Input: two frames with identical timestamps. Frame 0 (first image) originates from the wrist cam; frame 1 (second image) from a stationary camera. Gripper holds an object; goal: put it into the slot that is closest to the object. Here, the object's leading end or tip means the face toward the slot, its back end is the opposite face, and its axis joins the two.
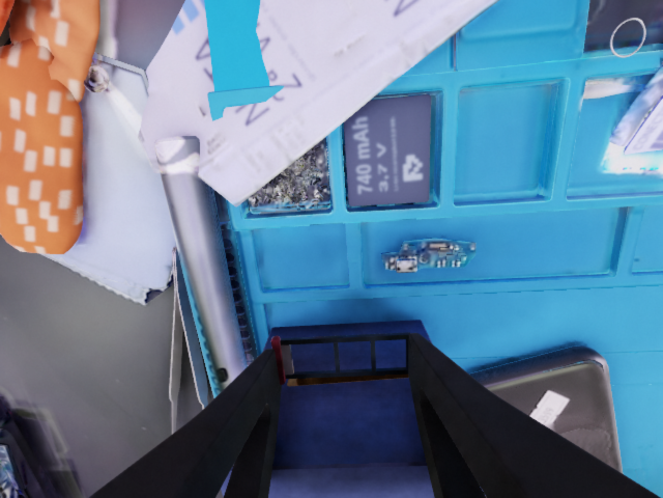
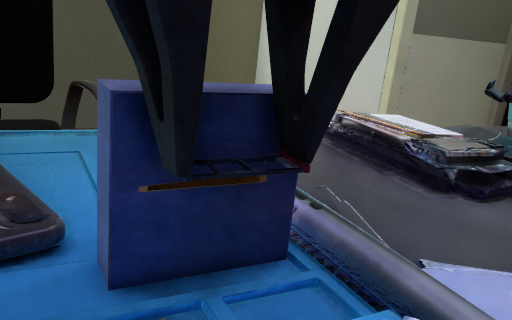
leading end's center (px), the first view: [343, 380]
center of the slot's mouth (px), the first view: [353, 379]
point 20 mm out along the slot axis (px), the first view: [350, 331]
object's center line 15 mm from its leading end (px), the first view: [340, 338]
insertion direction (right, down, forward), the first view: [0.08, 0.95, 0.31]
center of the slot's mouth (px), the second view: [207, 181]
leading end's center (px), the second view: [231, 156]
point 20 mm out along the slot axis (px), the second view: [231, 203]
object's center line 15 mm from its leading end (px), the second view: [251, 172]
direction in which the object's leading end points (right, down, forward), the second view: [-0.46, -0.31, 0.83]
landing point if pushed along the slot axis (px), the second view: [218, 147]
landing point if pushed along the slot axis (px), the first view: [346, 407]

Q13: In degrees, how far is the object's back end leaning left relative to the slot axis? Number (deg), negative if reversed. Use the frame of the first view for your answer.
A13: 0

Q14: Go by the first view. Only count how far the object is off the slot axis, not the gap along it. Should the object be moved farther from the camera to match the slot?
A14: Yes

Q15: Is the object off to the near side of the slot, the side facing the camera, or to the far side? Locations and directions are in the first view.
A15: near

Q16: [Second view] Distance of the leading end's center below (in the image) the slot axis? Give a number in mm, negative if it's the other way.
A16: -12

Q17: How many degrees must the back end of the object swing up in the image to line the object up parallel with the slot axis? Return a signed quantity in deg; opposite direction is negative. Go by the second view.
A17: 0

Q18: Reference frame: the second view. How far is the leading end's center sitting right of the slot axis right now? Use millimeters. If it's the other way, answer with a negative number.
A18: 4

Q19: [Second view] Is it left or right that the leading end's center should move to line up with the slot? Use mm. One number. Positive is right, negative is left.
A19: -4
